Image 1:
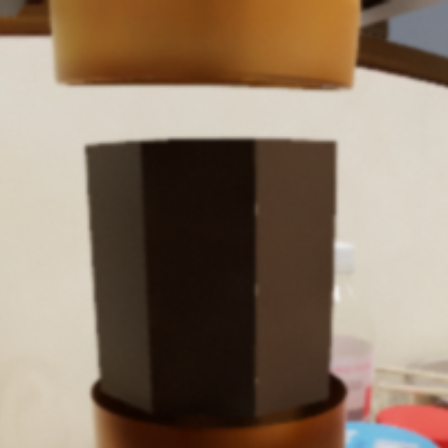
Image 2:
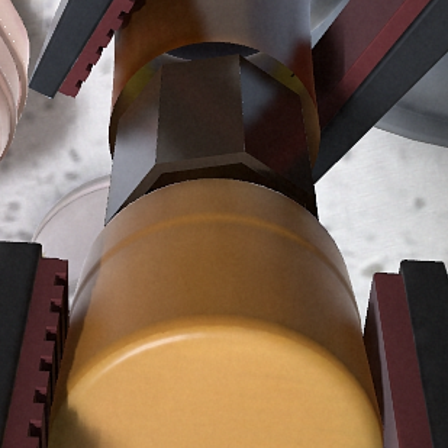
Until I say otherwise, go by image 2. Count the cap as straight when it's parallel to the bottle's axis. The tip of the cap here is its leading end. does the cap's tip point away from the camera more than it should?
yes
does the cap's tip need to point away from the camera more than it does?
no
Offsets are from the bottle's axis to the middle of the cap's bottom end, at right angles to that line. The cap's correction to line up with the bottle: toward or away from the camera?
Toward
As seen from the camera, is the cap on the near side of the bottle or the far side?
far
